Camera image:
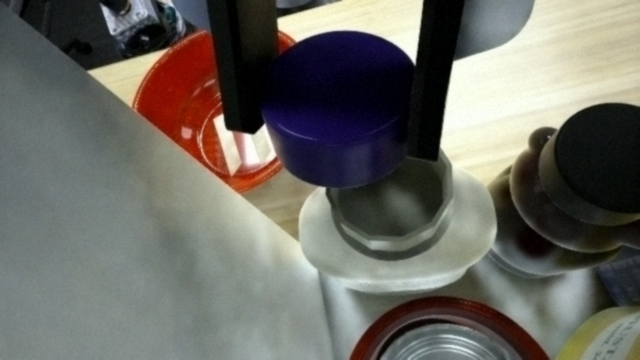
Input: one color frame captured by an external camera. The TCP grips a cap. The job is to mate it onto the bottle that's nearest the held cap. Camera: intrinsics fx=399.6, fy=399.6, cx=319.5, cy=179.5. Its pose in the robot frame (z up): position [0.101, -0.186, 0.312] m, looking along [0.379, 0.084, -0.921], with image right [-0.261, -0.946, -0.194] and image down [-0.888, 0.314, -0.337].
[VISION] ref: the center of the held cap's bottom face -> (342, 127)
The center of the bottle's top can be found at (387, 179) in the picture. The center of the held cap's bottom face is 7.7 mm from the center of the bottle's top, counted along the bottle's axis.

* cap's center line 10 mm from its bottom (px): (339, 102)
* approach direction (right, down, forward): [0.19, 0.34, 0.92]
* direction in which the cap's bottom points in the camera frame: [0.13, 0.55, 0.83]
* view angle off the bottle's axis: 20°
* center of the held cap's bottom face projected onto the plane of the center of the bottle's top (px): (345, 138)
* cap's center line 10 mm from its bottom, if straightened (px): (336, 109)
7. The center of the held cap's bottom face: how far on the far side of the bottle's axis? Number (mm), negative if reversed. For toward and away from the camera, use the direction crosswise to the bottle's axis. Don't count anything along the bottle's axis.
16
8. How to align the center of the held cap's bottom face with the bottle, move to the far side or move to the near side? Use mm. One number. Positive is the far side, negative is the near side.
-16
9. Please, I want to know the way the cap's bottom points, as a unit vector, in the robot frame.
[-0.20, 0.12, -0.97]
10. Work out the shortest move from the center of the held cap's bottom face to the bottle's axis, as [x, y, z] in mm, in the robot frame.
[-16.5, -7.5, 0.0]
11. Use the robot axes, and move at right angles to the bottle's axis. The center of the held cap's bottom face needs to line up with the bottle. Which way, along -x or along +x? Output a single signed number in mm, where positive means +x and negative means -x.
-16
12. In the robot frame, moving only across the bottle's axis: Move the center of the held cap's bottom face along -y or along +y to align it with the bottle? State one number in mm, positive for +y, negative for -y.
-7
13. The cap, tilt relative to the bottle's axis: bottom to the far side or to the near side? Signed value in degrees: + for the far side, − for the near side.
-12
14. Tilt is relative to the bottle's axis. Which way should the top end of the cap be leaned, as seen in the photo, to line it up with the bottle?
Left
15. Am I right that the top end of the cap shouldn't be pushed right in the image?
Yes
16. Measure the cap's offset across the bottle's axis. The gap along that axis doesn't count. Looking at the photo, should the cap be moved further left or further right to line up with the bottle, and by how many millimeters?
Further right, 9 mm
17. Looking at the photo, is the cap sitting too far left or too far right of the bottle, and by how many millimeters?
Too far left, 9 mm
